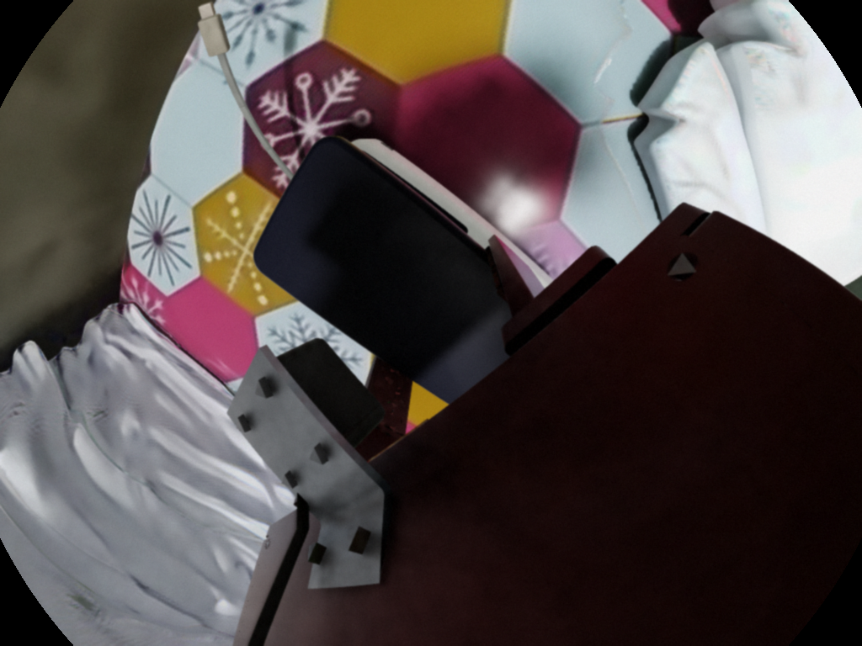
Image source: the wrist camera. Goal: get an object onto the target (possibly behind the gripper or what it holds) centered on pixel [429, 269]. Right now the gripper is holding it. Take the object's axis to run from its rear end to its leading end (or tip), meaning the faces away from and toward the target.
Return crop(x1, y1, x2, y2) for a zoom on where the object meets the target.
crop(130, 0, 640, 510)
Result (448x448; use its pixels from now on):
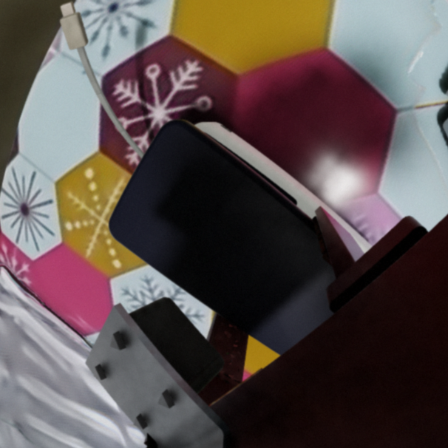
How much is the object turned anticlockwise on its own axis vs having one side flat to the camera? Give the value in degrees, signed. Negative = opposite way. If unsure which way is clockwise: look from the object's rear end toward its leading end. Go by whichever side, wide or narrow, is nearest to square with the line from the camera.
-26.5
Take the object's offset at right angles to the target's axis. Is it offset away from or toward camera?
Away
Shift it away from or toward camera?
Toward
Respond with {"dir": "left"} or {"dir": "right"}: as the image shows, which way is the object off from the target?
{"dir": "left"}
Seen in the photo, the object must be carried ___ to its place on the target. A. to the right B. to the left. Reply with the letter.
A
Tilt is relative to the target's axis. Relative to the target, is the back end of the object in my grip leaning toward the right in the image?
Yes
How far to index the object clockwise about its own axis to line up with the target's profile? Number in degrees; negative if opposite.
-2.2
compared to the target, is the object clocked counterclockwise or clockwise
clockwise
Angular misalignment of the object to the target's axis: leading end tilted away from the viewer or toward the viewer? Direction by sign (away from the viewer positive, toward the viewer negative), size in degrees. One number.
+0.8
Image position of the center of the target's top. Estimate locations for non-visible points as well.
(263, 237)
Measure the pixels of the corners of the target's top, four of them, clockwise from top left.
(197, 122), (382, 270), (314, 330), (144, 209)
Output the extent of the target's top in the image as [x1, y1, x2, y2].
[144, 122, 382, 330]
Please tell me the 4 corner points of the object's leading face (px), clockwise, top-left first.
(176, 112), (396, 298), (309, 366), (109, 226)
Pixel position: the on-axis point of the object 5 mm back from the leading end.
(253, 265)
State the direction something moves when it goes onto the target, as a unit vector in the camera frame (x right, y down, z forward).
[0.11, -0.52, 0.85]
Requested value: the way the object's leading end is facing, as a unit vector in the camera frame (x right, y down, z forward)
[0.08, -0.51, 0.86]
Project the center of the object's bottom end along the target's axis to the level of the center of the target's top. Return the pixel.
(260, 241)
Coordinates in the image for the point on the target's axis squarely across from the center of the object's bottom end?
(257, 256)
